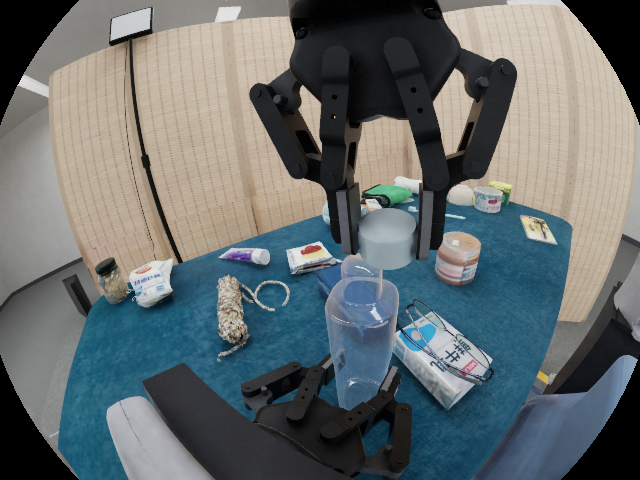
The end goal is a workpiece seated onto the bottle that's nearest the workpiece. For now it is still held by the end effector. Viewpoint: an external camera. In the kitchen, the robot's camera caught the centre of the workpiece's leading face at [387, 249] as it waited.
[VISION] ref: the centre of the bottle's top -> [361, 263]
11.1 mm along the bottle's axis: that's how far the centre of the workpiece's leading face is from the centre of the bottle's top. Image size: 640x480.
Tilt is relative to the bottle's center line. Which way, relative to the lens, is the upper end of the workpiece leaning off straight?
Toward the lens
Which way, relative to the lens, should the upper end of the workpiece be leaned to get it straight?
Away from the lens
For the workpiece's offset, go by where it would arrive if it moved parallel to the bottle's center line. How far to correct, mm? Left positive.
15.9 mm
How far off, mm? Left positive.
-15.9 mm
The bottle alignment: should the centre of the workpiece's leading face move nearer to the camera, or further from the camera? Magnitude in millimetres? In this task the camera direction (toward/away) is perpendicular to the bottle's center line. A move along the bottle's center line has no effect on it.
Further, 2.3 mm
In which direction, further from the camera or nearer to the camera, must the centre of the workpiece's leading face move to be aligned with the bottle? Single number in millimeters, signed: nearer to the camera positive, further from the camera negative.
-2.3
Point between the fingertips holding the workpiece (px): [387, 240]
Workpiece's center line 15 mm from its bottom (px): [387, 228]
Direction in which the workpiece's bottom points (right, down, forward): [0.19, 0.79, 0.58]
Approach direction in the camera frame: [0.12, 0.90, 0.43]
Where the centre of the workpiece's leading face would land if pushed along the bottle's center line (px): [387, 265]
